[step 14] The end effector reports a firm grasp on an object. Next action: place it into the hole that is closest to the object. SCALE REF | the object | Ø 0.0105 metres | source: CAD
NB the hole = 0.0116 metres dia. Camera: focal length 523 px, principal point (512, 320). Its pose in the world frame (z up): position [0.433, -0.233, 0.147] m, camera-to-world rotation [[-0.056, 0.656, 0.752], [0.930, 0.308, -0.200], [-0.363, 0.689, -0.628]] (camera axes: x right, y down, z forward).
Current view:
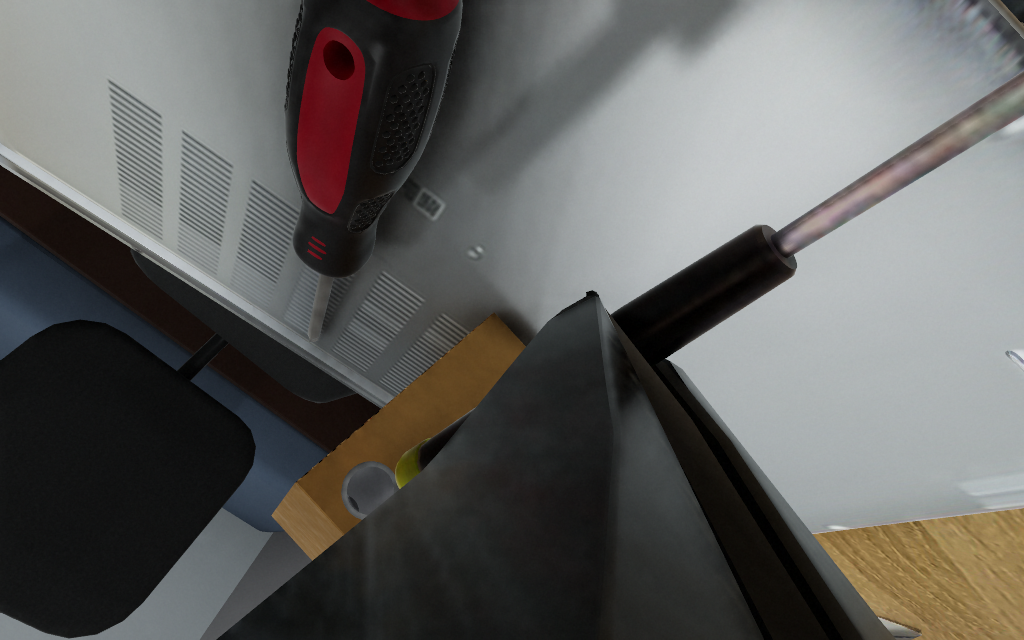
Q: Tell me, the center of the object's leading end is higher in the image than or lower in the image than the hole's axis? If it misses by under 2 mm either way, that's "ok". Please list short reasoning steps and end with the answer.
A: Leading end at (413, 476), hole at (370, 490)
Gap along the axis ≈ 23.6 mm
Pushed straight in, it lands at (383, 497)
Its miss has a component of 5.9 px down in the image
Scale that way ≈ 4.17 px/mm
Offset = 5.9 / 4.17 = 1.4 mm
Final answer: ok
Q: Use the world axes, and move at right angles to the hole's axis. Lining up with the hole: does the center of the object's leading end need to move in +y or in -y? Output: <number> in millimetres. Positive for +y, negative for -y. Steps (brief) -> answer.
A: Move right ≈ -3.2 mm, along [0.41, 0.81, -0.41]
Move down in the image ≈ -1.4 mm, along [0.18, 0.37, 0.91]
y: -3.2 × 0.81 + -1.4 × 0.37 = -3.1 mm
Final answer: -3.1
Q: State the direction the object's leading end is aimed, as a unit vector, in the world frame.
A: [0.84, -0.52, 0.13]
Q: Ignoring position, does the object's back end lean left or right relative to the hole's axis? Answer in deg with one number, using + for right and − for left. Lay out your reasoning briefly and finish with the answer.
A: Leading end at (413, 476)
50 mm back along its center line: (563, 383)
If it were straight, that would be at (528, 399)
The difference has a component of 38.7 px right
At about 5.95 px/mm, that's 38.7 / 5.95 = 6.5 mm
Its back end leans asin(6.5 / 50) = 7° that way, so its leading end points left
Final answer: +7
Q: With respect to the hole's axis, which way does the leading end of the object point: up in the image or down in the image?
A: Down
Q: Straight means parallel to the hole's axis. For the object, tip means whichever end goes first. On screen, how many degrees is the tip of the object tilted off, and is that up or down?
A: 5°, down
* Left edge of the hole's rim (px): (347, 487)
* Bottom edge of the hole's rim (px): (367, 514)
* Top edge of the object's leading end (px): (415, 454)
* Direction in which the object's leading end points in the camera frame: [-0.58, 0.48, 0.66]
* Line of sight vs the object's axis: 31°
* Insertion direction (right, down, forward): [-0.47, 0.45, 0.76]
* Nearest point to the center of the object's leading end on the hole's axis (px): (399, 468)
